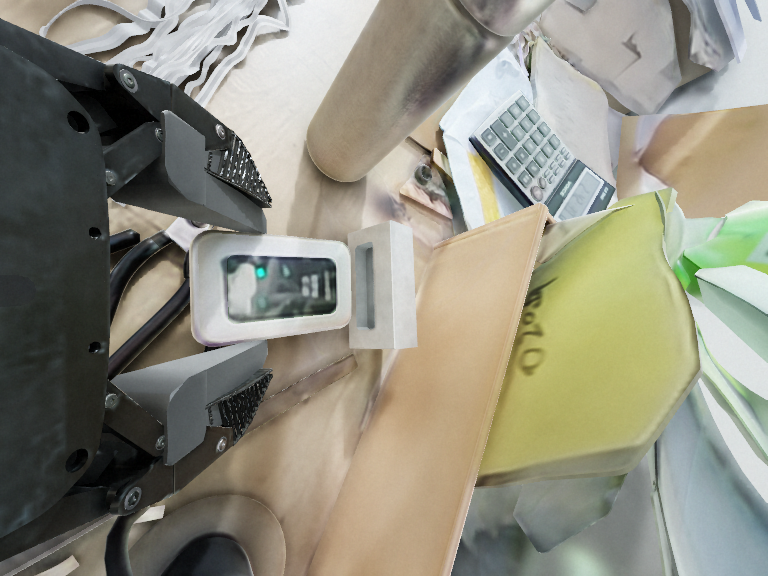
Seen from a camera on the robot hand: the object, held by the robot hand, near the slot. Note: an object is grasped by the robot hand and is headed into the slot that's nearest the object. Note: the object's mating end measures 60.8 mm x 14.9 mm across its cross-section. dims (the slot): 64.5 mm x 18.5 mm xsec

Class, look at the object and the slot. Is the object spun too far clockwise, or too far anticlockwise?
clockwise
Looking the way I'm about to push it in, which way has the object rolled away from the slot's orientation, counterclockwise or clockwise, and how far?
Clockwise, 7°.
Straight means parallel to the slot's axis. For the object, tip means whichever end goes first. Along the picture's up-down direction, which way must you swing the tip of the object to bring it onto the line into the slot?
Downward
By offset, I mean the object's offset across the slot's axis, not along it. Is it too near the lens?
No
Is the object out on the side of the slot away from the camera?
Yes
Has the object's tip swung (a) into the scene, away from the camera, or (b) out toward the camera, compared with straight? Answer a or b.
b
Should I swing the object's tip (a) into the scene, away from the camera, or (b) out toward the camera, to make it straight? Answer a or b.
a
